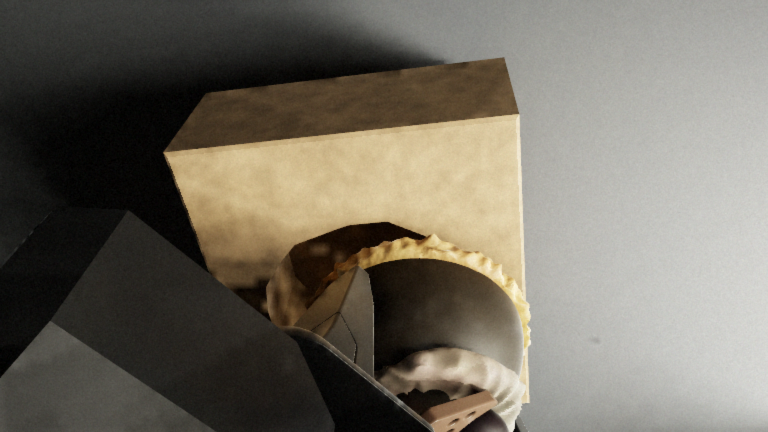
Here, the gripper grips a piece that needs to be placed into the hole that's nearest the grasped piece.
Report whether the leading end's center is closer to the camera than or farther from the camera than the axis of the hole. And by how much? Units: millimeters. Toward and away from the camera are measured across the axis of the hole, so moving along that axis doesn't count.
2 mm closer
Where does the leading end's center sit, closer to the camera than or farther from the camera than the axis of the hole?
closer
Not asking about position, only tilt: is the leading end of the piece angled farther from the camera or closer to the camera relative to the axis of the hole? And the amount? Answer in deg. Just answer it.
1° farther
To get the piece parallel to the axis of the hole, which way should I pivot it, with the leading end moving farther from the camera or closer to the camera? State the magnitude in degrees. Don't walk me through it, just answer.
1° closer
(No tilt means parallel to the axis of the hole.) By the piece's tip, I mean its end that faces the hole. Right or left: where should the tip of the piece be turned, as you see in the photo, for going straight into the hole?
right
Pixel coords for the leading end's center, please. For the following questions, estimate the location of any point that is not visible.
(417, 323)
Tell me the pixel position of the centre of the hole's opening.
(374, 312)
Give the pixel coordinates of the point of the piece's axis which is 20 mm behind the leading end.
(419, 374)
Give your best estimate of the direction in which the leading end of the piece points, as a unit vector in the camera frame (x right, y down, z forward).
[0.02, -0.54, 0.84]
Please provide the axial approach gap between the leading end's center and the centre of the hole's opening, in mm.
6
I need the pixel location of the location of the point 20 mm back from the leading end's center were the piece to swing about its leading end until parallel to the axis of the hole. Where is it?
(416, 375)
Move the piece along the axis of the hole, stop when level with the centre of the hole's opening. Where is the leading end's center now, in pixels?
(418, 309)
